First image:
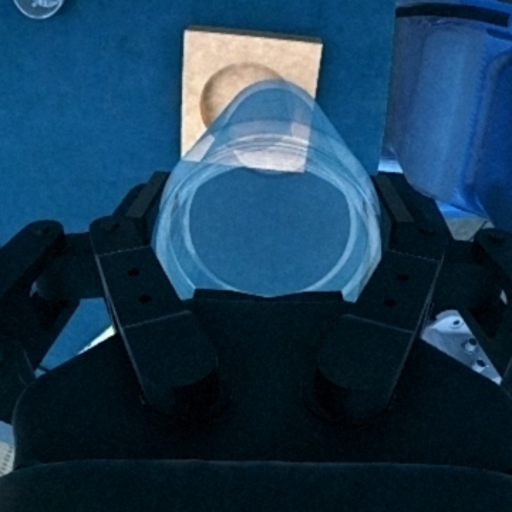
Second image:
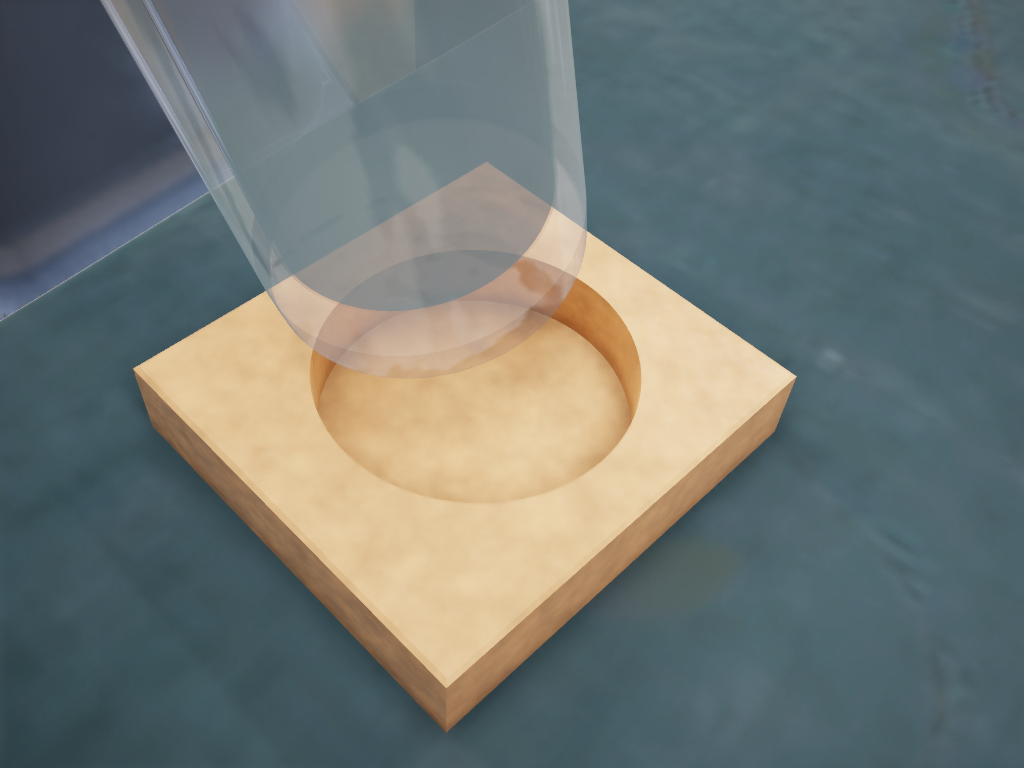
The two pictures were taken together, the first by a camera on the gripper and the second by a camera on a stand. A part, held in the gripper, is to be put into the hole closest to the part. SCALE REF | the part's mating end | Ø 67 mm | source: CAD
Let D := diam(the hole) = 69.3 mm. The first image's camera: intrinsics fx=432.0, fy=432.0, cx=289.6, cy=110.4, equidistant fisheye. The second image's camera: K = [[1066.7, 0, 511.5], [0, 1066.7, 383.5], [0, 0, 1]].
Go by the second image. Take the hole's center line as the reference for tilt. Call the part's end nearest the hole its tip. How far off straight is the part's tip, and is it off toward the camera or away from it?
10°, away from the camera
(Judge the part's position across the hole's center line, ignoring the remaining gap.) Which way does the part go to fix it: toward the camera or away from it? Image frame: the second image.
Toward the camera, 17.3 mm.
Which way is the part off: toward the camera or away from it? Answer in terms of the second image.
Away from the camera, 17.3 mm.
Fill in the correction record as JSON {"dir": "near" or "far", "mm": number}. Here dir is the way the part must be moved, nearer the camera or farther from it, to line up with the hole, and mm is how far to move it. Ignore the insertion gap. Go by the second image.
{"dir": "near", "mm": 17.3}
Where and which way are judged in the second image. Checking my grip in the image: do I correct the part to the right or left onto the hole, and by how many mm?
Right, 10.8 mm
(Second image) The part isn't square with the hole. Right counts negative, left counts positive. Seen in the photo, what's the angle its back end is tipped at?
10°
